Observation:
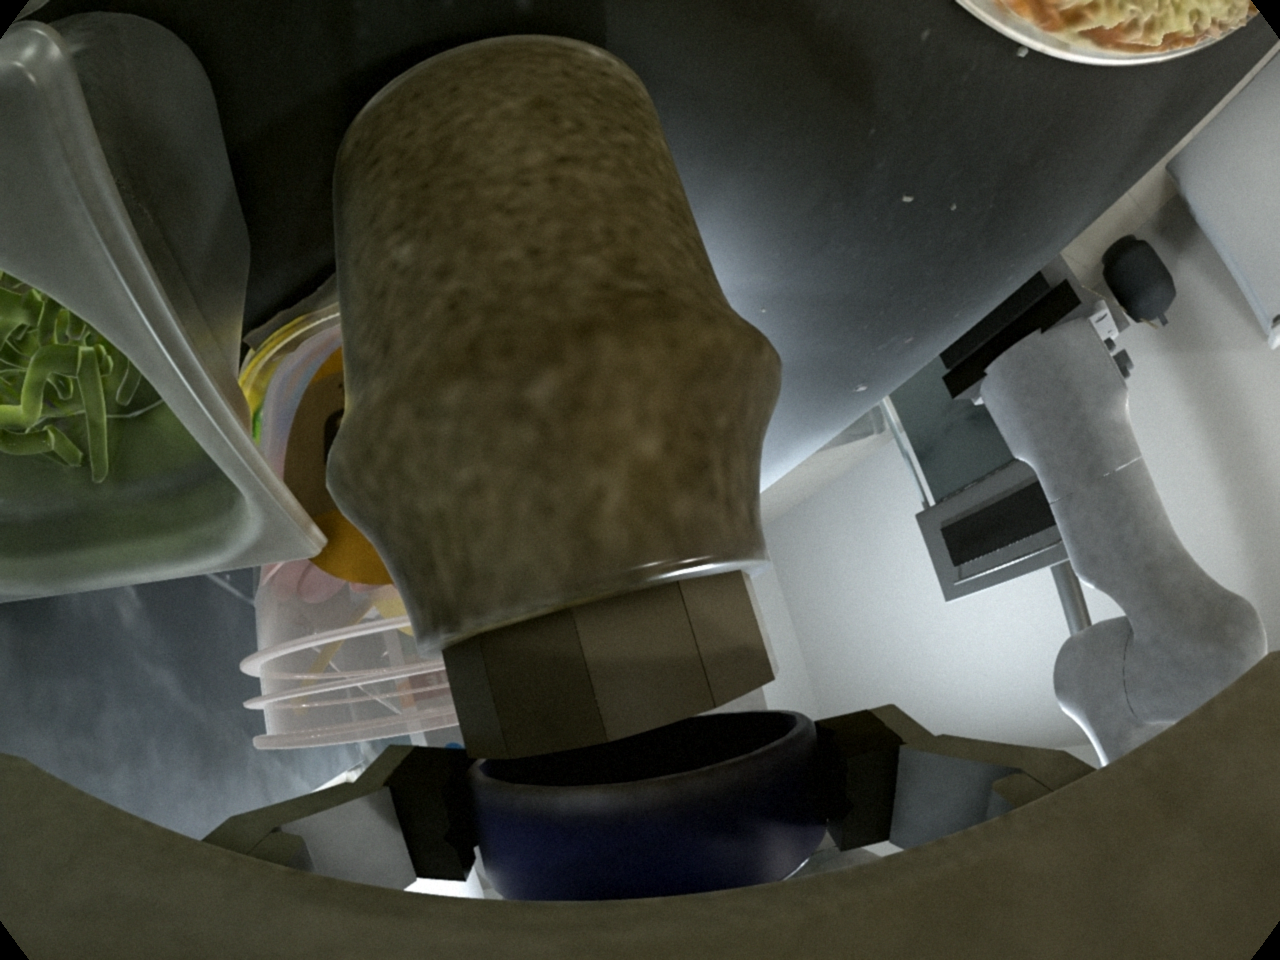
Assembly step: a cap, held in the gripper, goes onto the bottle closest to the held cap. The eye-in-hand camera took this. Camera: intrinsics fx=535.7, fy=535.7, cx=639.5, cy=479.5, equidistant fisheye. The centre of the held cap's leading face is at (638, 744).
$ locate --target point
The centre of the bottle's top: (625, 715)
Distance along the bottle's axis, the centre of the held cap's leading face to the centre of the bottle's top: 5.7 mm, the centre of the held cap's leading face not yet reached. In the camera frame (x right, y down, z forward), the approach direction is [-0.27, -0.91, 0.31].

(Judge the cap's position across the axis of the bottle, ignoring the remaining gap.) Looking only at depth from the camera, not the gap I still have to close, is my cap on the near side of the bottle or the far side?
It's on the far side.
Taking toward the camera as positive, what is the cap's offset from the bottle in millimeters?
-3.5 mm
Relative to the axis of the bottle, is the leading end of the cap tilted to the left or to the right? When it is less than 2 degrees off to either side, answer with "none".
Right
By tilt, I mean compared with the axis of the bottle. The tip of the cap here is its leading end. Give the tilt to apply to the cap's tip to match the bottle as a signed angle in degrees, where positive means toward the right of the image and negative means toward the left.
-6.9°
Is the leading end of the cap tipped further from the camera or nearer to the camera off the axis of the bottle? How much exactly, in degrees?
0.8 degrees nearer
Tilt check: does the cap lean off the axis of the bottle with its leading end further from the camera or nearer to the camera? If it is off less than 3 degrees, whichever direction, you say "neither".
neither
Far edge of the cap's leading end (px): (632, 723)
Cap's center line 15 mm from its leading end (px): (652, 826)
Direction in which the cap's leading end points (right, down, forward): [-0.15, -0.94, 0.31]
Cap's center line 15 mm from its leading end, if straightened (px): (663, 824)
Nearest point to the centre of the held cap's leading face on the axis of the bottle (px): (635, 748)
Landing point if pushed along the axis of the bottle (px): (629, 712)
